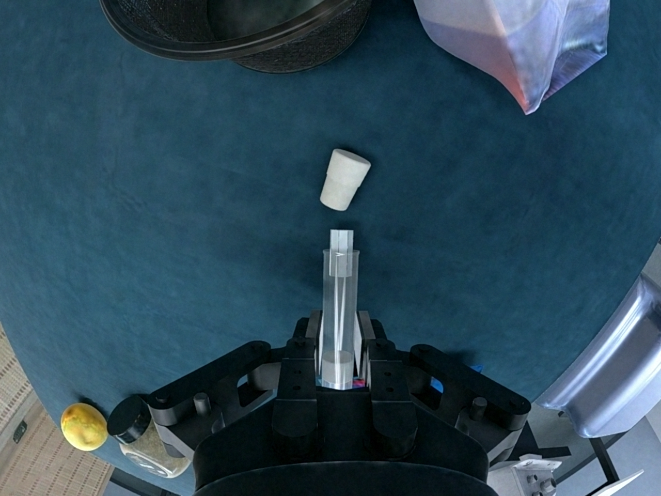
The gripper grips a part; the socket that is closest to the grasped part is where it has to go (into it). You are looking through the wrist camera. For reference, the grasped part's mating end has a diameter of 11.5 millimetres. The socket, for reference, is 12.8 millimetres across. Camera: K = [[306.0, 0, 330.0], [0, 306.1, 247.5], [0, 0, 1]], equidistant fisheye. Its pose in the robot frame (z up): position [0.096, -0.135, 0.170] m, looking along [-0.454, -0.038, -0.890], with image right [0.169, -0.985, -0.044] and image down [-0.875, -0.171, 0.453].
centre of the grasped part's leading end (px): (341, 229)
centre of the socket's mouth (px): (333, 204)
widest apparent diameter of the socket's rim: 25 px
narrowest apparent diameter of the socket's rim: 8 px
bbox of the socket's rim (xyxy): [321, 198, 344, 210]
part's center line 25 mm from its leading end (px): (340, 276)
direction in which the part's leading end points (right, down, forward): [0.02, -1.00, -0.09]
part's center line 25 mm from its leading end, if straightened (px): (325, 267)
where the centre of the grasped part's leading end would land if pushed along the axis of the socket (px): (350, 210)
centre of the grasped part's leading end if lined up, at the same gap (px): (325, 223)
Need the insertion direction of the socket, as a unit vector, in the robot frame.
[0.98, -0.19, 0.00]
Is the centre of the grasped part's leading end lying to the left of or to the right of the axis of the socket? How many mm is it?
9 mm right
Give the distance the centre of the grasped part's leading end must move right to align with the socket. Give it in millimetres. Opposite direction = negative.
-9
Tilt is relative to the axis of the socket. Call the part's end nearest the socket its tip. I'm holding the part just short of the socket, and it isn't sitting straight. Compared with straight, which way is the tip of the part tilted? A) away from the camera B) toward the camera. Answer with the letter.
A
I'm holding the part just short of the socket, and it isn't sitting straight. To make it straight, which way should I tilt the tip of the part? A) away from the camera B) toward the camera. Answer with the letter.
B
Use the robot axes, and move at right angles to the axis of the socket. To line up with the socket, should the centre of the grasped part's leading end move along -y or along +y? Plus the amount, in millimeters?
9 mm +y
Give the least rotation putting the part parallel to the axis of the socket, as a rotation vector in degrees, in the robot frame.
[-4, -22, -19]
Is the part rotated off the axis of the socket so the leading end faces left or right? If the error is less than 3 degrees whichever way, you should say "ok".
left
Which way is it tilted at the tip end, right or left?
left
